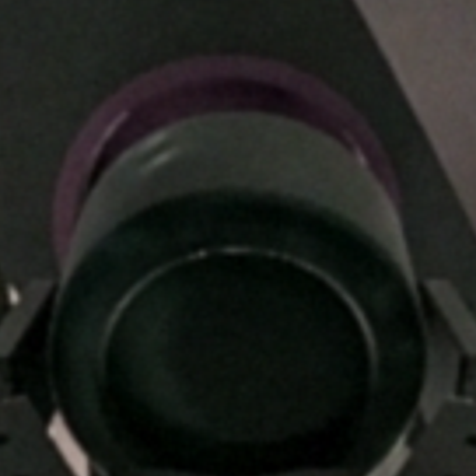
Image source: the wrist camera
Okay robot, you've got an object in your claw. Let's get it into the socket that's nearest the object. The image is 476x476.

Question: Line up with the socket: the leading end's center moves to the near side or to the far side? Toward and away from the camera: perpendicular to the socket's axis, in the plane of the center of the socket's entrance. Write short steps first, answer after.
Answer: Leading end at [238, 279], socket at [226, 232]
Gap along the axis ≈ 22.8 mm
Pushed straight in, it lands at [239, 249]
Its miss has a component of 16.1 px to the far side
Scale that way ≈ 3.71 px/mm
Offset = 16.1 / 3.71 = 4.3 mm
=> near side

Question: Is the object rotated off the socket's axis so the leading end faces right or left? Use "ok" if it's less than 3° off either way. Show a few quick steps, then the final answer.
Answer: Leading end at [238, 279]
50 mm back along its center line: [237, 384]
If it were straight, that would be at [234, 382]
The difference has a component of 2.6 px right
At about 6.06 px/mm, that's 2.6 / 6.06 = 0.4 mm
Its back end leans asin(0.4 / 50) = 0° that way
=> ok
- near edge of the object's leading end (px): [249, 111]
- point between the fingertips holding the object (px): [239, 326]
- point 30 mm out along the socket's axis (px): [222, 271]
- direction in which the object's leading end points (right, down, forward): [0.01, -0.14, 0.99]
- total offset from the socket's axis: 5.7 mm
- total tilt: 1°
